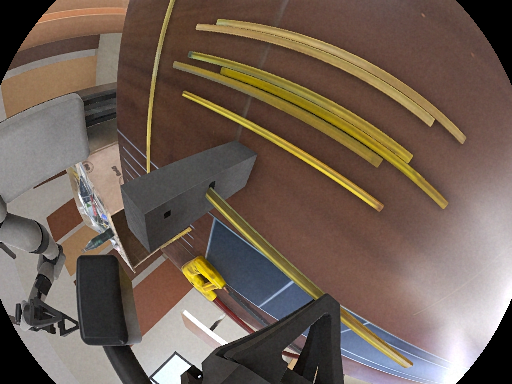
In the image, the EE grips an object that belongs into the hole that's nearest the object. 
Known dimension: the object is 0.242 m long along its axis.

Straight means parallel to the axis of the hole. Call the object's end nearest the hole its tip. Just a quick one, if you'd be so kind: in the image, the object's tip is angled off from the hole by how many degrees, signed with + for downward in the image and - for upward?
-7°
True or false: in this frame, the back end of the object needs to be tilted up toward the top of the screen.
True
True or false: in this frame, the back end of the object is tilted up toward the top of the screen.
False
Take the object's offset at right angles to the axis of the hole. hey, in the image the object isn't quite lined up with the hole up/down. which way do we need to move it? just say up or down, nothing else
up
